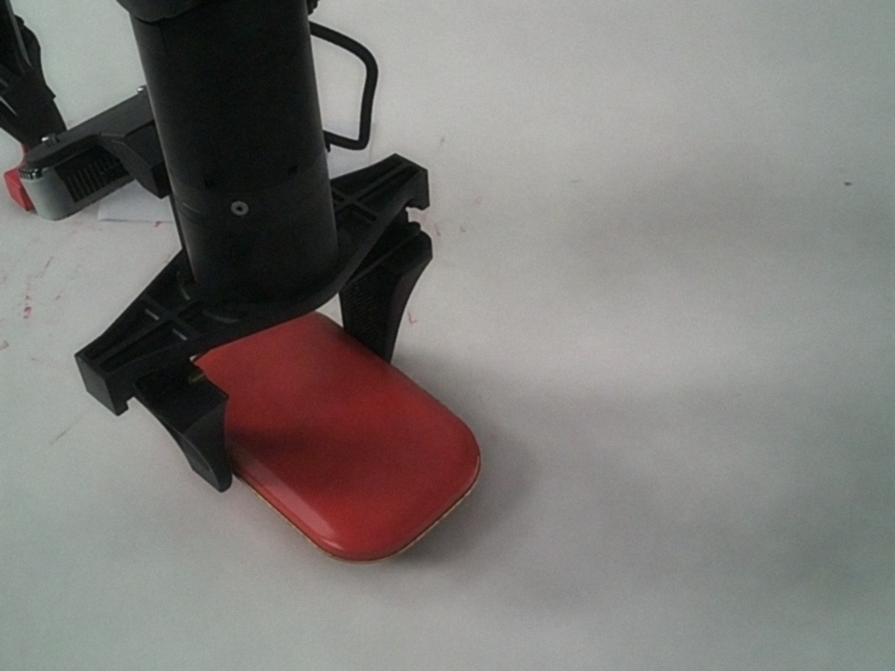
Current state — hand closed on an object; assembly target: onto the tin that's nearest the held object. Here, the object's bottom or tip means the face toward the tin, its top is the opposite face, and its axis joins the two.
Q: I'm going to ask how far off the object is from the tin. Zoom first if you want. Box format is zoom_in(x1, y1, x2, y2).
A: zoom_in(90, 131, 630, 671)
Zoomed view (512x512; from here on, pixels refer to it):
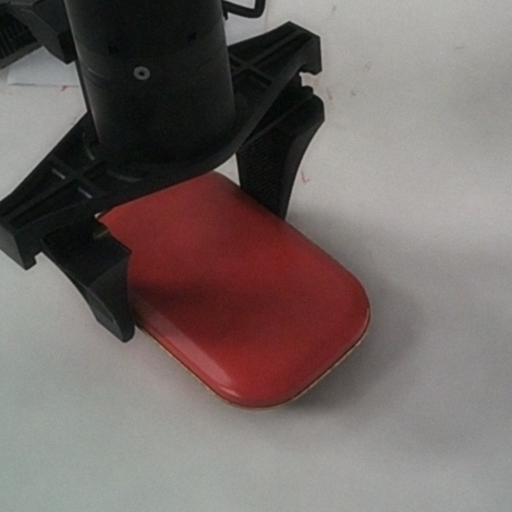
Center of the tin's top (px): [218, 259]
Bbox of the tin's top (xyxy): [90, 166, 352, 369]
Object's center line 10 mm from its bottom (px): [222, 270]
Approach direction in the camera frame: [-0.01, 0.72, 0.69]
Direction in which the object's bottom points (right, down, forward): [-0.02, 0.66, 0.75]
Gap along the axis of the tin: 7.1 mm
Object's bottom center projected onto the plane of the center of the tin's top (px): [224, 293]
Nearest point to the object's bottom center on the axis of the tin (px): [217, 248]
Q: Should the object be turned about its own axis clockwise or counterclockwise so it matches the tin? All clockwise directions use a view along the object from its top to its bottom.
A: Clockwise
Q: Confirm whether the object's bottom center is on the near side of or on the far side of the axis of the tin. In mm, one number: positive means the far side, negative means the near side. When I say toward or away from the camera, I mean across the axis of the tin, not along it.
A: -22.3
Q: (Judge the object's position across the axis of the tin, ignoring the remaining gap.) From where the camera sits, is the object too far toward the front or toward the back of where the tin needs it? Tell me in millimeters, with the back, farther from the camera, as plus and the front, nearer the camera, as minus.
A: -22.3 mm
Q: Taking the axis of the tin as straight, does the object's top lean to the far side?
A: No
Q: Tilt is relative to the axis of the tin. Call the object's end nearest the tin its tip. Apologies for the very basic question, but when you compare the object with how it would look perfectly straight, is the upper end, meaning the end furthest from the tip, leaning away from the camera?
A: No
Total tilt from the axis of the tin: 5°
